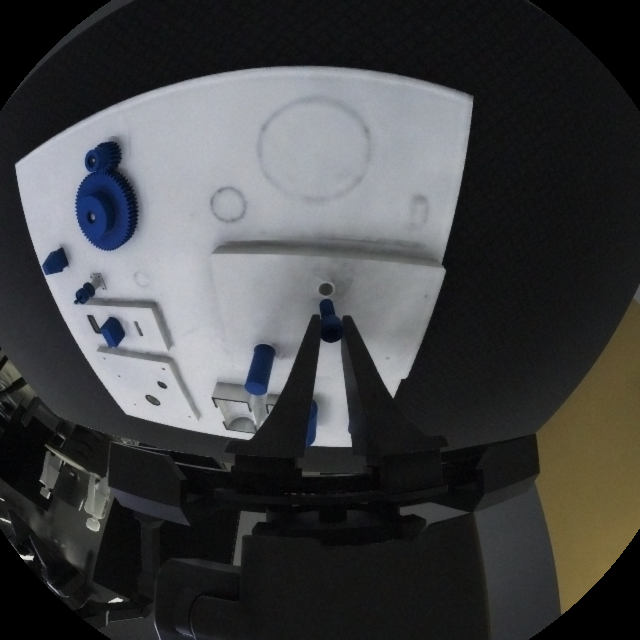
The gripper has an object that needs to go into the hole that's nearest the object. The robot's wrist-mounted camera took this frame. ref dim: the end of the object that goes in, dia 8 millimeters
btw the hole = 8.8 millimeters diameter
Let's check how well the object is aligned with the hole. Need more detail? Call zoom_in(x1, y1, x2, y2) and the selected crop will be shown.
zoom_in(280, 240, 380, 340)
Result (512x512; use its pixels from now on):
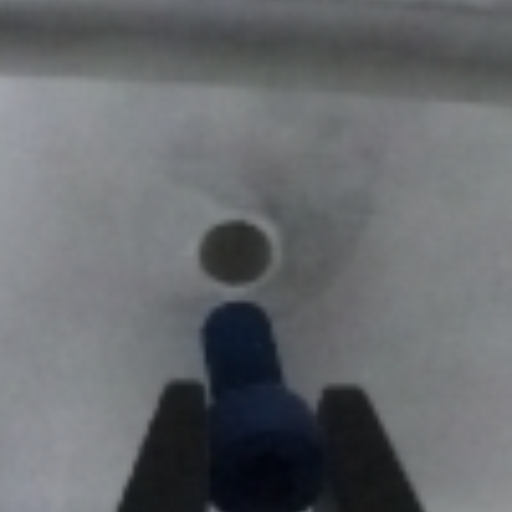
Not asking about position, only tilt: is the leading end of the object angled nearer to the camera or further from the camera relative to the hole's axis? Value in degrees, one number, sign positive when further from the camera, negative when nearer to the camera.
1.4
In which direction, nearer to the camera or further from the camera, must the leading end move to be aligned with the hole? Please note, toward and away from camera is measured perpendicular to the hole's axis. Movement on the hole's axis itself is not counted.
nearer
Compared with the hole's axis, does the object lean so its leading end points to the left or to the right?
left
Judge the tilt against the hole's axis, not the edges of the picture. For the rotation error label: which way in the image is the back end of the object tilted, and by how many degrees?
Right, 7.0°
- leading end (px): [235, 327]
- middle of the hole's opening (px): [235, 254]
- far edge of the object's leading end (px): [234, 357]
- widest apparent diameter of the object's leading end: 70 px
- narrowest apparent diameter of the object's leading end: 58 px
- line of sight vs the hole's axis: 31.0 degrees
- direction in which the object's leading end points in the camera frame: [-0.09, -0.59, 0.80]
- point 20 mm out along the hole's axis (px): [233, 347]
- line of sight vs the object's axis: 33.4 degrees
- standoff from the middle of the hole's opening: 12.9 mm
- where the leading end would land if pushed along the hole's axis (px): [236, 269]
